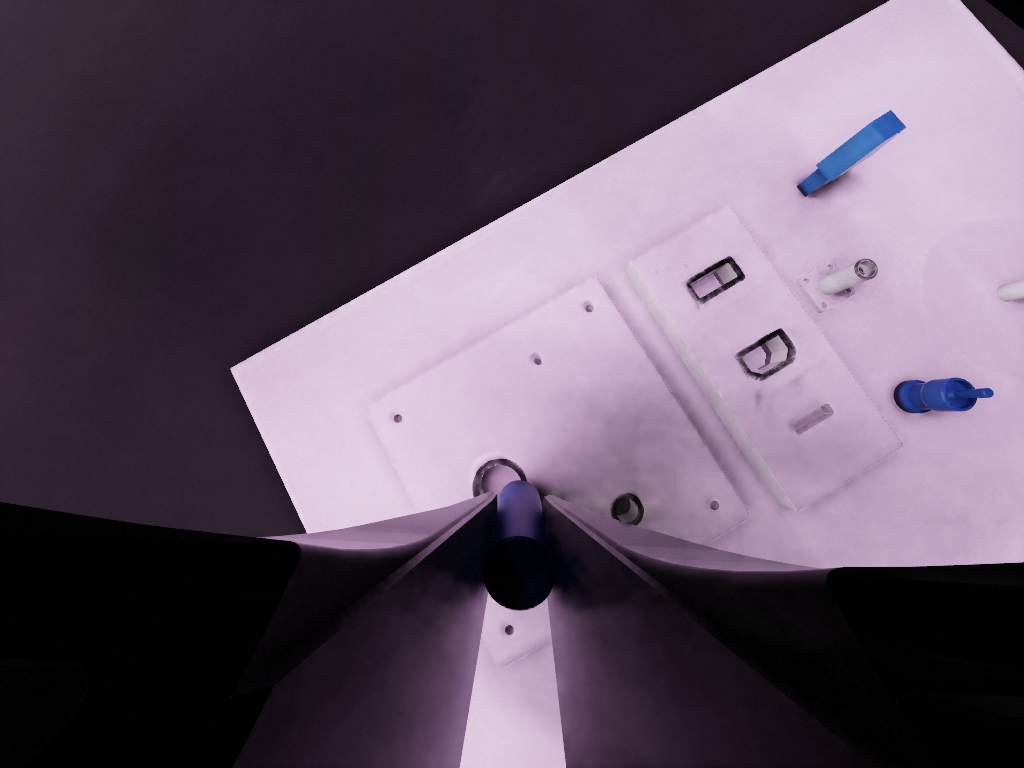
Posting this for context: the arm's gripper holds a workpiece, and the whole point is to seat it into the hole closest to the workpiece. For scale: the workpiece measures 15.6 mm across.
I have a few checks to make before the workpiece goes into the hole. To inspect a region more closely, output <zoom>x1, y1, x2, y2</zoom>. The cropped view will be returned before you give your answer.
<zoom>450, 430, 600, 580</zoom>
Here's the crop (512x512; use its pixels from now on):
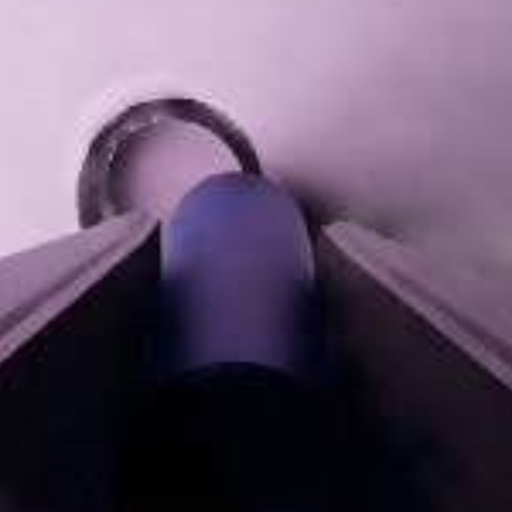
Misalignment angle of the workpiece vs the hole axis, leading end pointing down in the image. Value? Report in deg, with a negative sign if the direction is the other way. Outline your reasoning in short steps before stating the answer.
Leading end at [236, 242]
30 mm back along its center line: [236, 360]
If it were straight, that would be at [235, 343]
The difference has a component of 17.7 px down in the image
At about 12.92 px/mm, that's 17.7 / 12.92 = 1.4 mm
Its tail end leans asin(1.4 / 30) = 3° that way, so its leading end points up in the image
So: -3
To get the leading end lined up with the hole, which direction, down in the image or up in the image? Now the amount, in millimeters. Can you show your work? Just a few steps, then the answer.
Leading end at [236, 242], hole at [172, 195]
Gap along the axis ≈ 3.5 mm
Pushed straight in, it lands at [237, 233]
Its miss has a component of 37.5 px down in the image
Scale that way ≈ 9.1 px/mm
Offset = 37.5 / 9.1 = 4.1 mm
So: 4.1 mm up
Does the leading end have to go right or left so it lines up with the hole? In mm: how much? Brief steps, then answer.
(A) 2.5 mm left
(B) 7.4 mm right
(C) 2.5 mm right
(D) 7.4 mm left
Leading end at [236, 242], hole at [172, 195]
Gap along the axis ≈ 3.5 mm
Pushed straight in, it lands at [237, 233]
Its miss has a component of 64.8 px right
Scale that way ≈ 8.8 px/mm
Offset = 64.8 / 8.8 = 7.4 mm
So: D
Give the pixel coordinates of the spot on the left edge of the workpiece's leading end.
[166, 241]
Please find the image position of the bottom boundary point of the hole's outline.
[171, 273]
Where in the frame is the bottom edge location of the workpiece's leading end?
[237, 315]
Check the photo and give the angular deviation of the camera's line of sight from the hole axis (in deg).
13
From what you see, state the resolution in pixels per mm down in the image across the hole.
9.1
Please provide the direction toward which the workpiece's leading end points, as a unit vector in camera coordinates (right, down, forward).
[0.03, 0.06, 1.00]
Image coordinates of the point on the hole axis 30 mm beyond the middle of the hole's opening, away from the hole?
[149, 276]
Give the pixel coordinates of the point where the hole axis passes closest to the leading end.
[170, 203]
